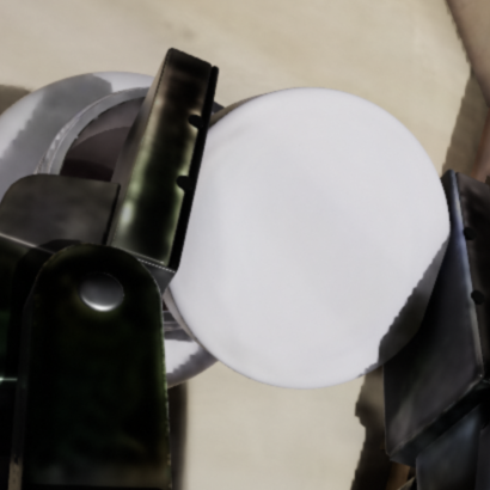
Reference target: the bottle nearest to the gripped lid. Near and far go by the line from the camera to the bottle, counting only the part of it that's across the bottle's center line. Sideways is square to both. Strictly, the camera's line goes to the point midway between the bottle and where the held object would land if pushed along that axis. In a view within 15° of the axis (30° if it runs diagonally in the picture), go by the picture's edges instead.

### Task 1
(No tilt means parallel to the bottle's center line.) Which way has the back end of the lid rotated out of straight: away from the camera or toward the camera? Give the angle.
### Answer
Toward the camera, 12°

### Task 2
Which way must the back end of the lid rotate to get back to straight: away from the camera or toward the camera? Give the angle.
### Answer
Away from the camera, 12°

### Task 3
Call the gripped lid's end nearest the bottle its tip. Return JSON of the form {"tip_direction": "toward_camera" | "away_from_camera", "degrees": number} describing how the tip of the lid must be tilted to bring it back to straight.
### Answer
{"tip_direction": "toward_camera", "degrees": 12}

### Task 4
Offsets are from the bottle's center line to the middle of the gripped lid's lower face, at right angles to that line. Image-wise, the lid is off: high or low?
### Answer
Low

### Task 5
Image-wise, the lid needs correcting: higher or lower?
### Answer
Higher

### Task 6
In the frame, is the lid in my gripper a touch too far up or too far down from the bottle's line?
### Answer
down

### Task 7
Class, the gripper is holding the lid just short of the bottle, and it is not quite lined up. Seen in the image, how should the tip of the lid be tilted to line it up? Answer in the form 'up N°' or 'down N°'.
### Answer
down 7°

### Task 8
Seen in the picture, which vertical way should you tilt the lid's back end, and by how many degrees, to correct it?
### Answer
Up, 7°

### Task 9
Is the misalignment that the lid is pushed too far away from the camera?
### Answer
Yes

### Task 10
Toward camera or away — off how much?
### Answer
11.6 mm away from the camera.

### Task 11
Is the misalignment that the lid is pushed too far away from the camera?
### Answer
Yes
